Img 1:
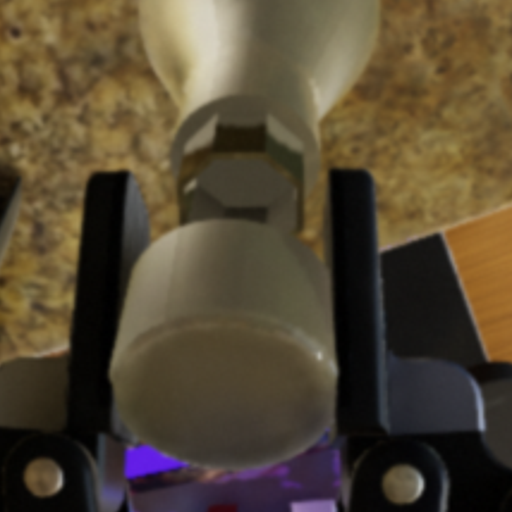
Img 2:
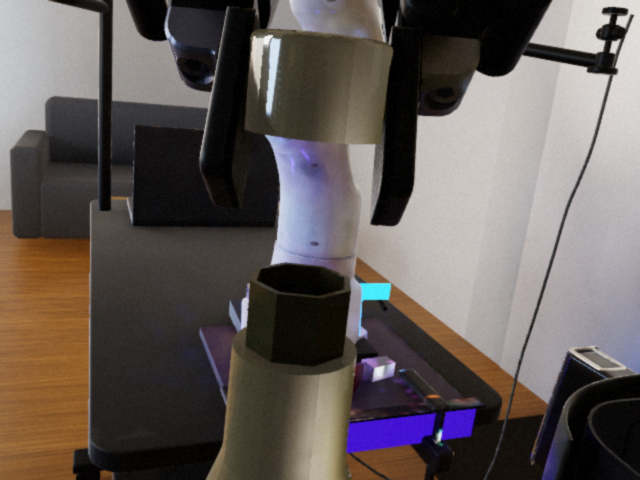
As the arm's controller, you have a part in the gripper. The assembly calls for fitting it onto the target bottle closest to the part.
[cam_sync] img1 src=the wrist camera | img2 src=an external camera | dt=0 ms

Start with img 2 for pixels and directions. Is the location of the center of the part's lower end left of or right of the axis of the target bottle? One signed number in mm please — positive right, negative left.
-1
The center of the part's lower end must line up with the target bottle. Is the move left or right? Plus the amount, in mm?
Right, 1 mm
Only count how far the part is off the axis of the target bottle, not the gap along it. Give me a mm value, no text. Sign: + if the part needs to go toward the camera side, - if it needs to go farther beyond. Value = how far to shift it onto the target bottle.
-5
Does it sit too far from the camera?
No.
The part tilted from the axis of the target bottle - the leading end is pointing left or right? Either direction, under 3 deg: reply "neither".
neither
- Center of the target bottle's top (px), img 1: [240, 207]
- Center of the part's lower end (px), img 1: [231, 306]
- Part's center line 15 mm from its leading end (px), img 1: [225, 377]
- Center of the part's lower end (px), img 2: [313, 133]
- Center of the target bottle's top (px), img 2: [301, 278]
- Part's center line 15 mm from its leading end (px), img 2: [320, 61]
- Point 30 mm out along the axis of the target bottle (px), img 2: [314, 154]
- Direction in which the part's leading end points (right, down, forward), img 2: [-0.10, 0.96, 0.26]
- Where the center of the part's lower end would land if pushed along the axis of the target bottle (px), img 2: [298, 285]
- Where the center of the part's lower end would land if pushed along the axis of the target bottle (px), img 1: [242, 184]
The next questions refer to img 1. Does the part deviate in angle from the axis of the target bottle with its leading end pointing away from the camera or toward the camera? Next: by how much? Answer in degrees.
0 deg
